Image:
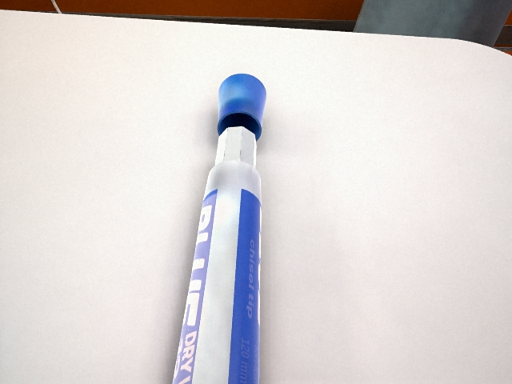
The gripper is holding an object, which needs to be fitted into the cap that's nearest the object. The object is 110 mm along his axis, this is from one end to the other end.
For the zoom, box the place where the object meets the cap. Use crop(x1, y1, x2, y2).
crop(140, 90, 300, 250)
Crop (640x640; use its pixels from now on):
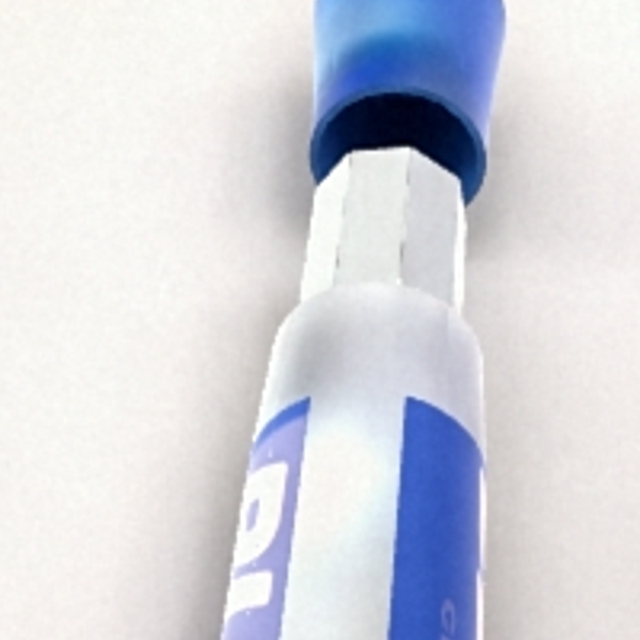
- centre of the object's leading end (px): (391, 207)
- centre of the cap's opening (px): (397, 161)
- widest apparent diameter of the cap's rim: 161 px
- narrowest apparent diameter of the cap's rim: 130 px
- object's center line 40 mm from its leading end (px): (357, 573)
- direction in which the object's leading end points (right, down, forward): [0.03, -0.70, 0.71]
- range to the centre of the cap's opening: 15.5 cm
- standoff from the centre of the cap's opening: 8.9 mm
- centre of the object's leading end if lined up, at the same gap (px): (392, 222)
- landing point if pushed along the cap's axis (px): (396, 146)
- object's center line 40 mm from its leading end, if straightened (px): (358, 567)

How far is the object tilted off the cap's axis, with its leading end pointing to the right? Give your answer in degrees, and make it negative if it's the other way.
0

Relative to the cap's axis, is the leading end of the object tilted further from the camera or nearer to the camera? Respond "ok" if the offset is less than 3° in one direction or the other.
ok

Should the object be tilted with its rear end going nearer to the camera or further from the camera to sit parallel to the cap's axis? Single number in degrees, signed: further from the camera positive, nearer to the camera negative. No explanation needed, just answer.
-1

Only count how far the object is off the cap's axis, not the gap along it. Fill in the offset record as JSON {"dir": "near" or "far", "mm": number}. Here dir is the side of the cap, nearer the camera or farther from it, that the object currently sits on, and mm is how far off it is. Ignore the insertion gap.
{"dir": "near", "mm": 1.6}

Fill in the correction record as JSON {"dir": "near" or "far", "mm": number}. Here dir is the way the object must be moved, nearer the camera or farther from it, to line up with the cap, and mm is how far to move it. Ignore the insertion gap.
{"dir": "far", "mm": 1.6}
